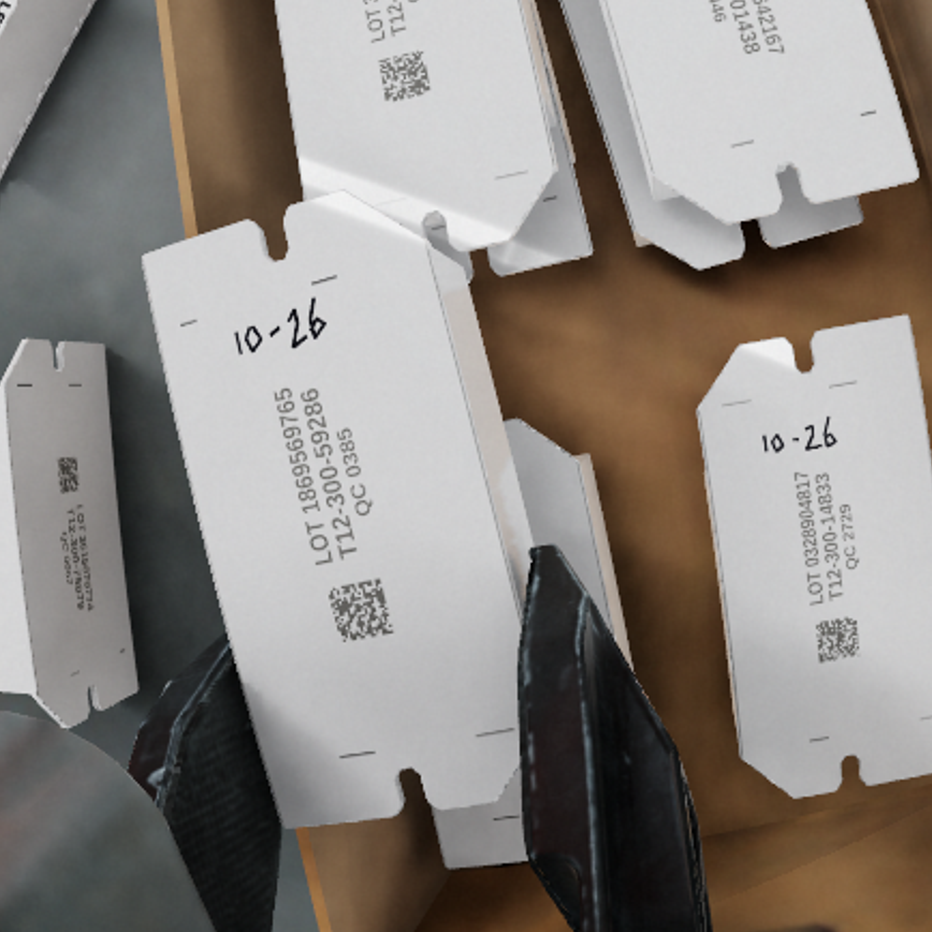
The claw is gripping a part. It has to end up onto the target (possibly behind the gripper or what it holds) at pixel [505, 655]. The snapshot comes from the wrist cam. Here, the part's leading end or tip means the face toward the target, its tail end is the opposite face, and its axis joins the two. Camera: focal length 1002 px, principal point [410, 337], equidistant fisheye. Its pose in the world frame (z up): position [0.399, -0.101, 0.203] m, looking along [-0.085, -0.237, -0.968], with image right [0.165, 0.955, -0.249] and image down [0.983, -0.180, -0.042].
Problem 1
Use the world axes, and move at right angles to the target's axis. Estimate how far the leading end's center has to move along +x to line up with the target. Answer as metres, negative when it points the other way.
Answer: 0.0333
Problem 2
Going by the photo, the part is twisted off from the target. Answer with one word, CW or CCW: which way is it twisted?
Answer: CCW
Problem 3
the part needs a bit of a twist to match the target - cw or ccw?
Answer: cw
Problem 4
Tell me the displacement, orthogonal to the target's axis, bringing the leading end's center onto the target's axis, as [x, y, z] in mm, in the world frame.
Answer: [33.3, 8.5, 0.0]
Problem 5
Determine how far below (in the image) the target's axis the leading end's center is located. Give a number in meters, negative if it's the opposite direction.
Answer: -0.0314
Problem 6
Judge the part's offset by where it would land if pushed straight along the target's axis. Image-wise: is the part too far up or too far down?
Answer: Too far up
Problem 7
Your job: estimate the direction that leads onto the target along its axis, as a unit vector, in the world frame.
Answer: [0.00, 0.00, -1.00]
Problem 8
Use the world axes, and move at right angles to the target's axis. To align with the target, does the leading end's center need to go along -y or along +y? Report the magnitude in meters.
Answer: +y, 0.0085 m
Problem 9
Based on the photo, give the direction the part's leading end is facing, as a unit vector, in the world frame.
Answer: [0.00, -0.01, -1.00]
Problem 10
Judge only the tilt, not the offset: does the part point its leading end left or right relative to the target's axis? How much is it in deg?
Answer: left, 1°
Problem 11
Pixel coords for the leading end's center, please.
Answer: [390, 497]
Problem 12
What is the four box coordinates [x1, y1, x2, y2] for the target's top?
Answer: [358, 419, 643, 868]
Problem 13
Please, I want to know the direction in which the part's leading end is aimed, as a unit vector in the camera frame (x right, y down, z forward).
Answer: [0.24, 0.05, 0.97]
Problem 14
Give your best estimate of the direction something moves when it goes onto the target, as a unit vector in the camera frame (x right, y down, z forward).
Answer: [0.25, 0.04, 0.97]
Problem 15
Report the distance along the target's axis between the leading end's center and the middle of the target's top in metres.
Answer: 0.0258 m
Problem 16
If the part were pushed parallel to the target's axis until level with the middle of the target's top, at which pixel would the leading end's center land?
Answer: [429, 481]
